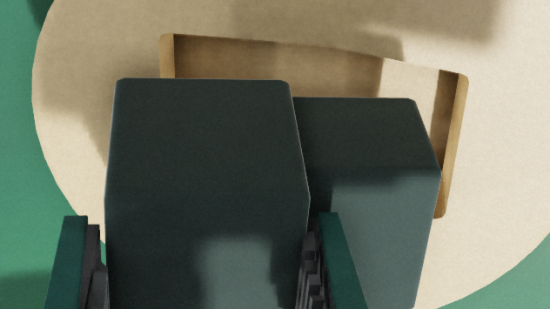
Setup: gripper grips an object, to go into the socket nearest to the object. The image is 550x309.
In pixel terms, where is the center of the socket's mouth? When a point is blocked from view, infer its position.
(309,139)

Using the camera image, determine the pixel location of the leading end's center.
(263,167)

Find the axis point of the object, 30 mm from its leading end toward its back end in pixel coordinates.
(275,263)

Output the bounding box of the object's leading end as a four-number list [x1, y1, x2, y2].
[114, 74, 413, 248]

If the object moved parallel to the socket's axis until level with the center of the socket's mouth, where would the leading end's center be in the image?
(268,140)

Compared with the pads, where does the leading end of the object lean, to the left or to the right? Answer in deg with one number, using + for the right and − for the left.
1

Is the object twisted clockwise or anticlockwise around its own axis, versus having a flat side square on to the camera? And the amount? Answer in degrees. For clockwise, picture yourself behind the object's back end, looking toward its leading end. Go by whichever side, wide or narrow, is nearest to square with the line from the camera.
Clockwise, 9°

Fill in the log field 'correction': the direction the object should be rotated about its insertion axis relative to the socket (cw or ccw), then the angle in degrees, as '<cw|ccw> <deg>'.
ccw 2

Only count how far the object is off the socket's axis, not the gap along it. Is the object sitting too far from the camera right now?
Yes

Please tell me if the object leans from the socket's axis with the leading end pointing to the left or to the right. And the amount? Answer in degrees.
Left, 10°

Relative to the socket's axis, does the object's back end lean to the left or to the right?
Right

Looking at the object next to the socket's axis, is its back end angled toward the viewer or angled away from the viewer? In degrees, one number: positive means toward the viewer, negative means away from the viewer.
3

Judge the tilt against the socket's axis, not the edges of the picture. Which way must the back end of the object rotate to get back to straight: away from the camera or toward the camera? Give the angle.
Away from the camera, 3°

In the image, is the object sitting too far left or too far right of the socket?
Left

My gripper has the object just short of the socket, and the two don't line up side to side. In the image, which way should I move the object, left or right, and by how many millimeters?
Right, 9.1 mm
